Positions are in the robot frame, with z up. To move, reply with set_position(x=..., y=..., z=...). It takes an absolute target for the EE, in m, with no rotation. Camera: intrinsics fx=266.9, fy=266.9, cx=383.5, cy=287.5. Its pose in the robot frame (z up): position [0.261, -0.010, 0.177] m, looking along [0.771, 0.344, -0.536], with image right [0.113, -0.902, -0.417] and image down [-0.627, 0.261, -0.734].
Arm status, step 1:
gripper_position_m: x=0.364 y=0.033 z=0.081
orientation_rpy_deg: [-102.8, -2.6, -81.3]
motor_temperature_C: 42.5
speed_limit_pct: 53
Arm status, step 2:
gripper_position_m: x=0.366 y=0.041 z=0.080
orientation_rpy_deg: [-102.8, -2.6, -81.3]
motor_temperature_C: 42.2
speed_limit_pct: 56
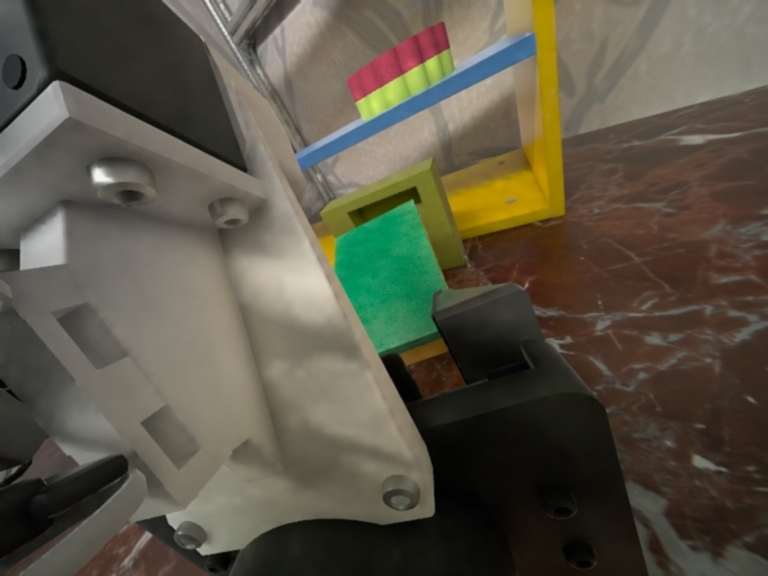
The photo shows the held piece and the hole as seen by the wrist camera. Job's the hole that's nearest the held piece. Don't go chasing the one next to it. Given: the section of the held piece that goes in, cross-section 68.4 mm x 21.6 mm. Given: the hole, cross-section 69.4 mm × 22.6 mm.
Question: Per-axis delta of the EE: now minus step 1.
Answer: x=0.002 y=0.008 z=-0.001

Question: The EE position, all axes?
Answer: x=0.366 y=0.041 z=0.080
